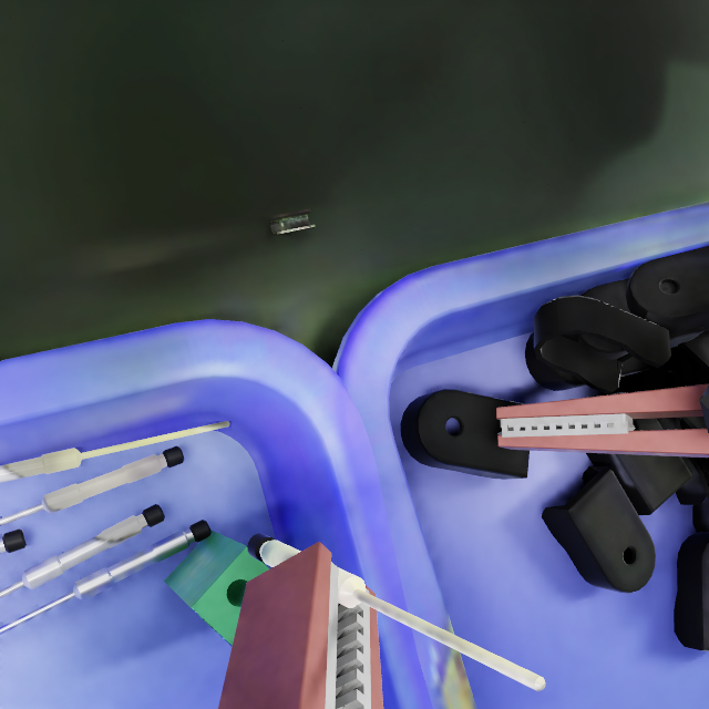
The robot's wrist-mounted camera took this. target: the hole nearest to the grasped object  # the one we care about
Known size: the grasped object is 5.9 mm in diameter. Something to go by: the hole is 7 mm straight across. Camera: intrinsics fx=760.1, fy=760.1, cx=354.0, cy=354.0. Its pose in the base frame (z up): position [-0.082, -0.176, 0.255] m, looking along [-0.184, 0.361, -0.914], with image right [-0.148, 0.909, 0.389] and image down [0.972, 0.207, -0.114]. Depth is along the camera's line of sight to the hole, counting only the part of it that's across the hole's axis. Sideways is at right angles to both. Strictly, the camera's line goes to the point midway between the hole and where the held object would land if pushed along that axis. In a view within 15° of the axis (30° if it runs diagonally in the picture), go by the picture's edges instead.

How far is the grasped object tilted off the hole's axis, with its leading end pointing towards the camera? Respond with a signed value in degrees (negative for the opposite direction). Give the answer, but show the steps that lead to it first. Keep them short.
If it were straight, the grasped object would be seen about 17° from end-on
It's seen about 29° from end-on
Its rear end leans 29 - 17 = 12° further from the camera, so its leading end points nearer to the camera
So: 12
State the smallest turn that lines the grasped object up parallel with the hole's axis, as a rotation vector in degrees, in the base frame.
[11, -5, 0]
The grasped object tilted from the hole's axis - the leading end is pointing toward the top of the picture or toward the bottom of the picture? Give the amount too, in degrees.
0°
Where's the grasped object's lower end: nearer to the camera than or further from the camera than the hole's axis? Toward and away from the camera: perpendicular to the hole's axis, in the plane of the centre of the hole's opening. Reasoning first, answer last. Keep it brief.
Leading end at x=257, y=545, hole at x=239, y=592
Gap along the axis ≈ 25.5 mm
Pushed straight in, it lands at x=231, y=534
Its miss has a component of 35.9 px nearer to the camera
Scale that way ≈ 3.61 px/mm
Offset = 35.9 / 3.61 = 9.9 mm
So: nearer
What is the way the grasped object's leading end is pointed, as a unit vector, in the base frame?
[-0.08, -0.19, -0.98]
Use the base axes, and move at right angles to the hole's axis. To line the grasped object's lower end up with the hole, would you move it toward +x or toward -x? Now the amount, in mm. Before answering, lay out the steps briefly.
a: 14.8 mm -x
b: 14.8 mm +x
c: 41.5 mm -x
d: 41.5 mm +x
Move toward the bottom of the picture ≈ 12.0 mm, along [0.93, -0.36, 0.00]
Move further from the camera ≈ 10.0 mm, along [0.36, 0.93, 0.00]
x: 12.0 × 0.93 + 10.0 × 0.36 = 14.8 mm
So: b
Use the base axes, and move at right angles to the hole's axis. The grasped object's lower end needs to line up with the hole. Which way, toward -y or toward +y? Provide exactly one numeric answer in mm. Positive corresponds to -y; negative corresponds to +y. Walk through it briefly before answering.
Move toward the bottom of the picture ≈ 12.0 mm, along [0.93, -0.36, 0.00]
Move further from the camera ≈ 10.0 mm, along [0.36, 0.93, 0.00]
y: 12.0 × -0.36 + 10.0 × 0.93 = 5.0 mm
So: -5.0
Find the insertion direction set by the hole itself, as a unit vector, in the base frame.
[0.00, 0.00, -1.00]
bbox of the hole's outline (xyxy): [226, 579, 252, 606]
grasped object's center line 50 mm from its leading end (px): x=378, y=604
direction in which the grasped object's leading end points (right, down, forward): [-0.54, 0.00, 0.84]
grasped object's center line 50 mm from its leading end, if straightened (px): x=334, y=577
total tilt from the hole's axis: 12°
